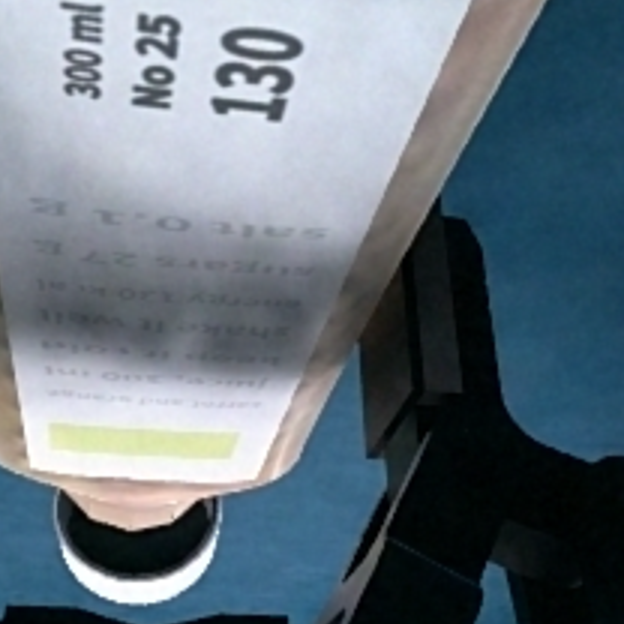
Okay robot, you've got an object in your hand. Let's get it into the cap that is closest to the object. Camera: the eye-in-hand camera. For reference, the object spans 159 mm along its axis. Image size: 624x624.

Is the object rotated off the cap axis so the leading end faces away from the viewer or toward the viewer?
away
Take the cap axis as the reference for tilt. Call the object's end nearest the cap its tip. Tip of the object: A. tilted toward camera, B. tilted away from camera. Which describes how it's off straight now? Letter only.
B
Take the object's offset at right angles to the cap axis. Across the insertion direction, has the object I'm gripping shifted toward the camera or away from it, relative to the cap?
It has shifted away from the camera.
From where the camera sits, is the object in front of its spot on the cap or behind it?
behind
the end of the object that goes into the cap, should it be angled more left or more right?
right
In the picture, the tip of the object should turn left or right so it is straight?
right
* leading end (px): (134, 455)
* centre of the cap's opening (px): (137, 504)
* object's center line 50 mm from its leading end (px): (147, 352)
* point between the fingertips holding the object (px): (163, 195)
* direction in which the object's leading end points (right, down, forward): [-0.13, 0.40, 0.91]
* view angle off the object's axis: 22°
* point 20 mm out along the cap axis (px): (135, 464)
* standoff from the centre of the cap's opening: 20.9 mm
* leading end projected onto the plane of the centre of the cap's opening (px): (137, 498)
